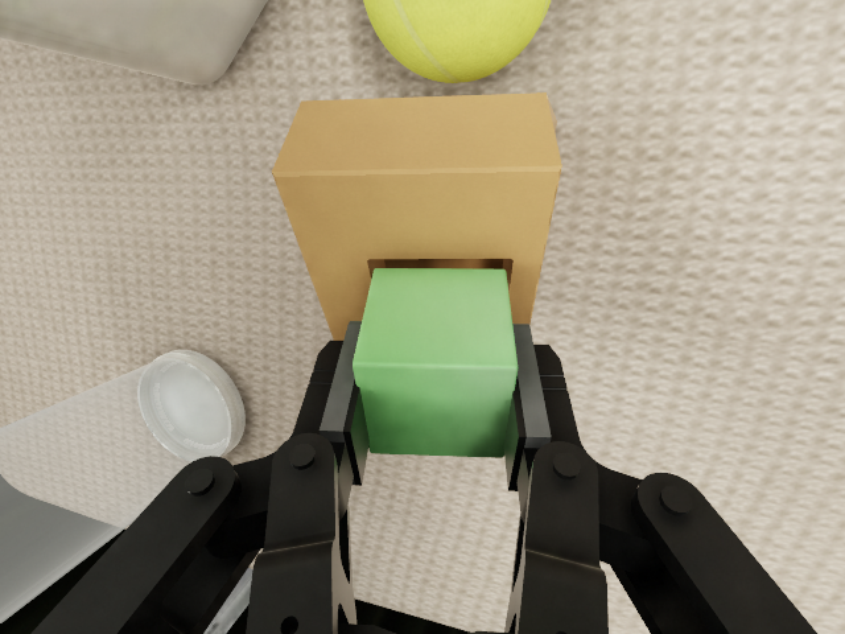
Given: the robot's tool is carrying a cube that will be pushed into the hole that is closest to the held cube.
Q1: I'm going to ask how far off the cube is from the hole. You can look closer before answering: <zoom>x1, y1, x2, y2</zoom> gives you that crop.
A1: <zoom>220, 150, 590, 520</zoom>
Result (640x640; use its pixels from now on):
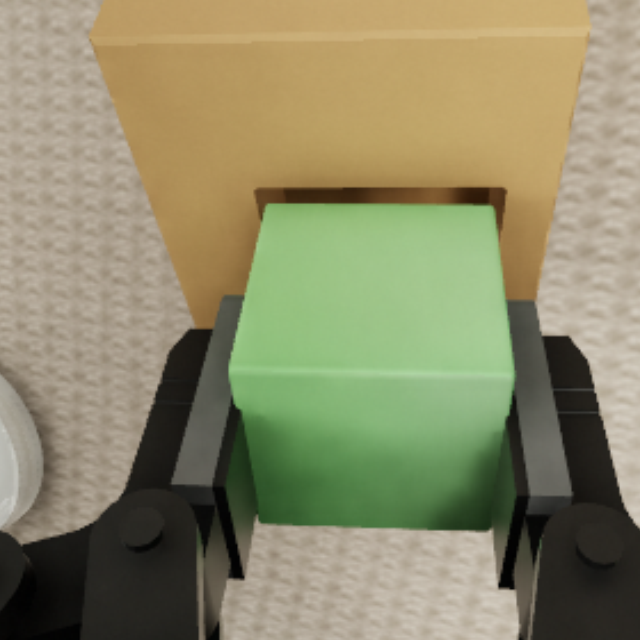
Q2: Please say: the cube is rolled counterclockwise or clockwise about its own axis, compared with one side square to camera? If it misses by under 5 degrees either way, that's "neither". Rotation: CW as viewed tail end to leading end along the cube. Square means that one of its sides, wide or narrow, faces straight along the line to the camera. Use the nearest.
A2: neither
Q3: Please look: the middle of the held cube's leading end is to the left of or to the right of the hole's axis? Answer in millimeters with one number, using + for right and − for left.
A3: 0
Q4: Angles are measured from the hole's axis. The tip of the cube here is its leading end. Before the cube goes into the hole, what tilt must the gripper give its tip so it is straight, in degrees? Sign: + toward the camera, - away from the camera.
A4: +10°
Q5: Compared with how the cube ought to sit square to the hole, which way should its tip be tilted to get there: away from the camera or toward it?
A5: Toward it
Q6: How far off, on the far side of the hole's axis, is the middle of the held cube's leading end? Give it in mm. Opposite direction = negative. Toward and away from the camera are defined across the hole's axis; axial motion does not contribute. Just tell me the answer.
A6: -4
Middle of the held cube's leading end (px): (379, 286)
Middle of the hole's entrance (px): (382, 268)
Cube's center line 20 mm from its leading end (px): (375, 374)
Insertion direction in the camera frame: [0.05, -0.79, 0.61]
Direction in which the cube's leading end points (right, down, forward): [0.06, -0.67, 0.74]
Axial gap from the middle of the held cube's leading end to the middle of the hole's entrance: 8 mm
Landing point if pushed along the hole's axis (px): (381, 253)
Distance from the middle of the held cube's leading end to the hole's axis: 4 mm
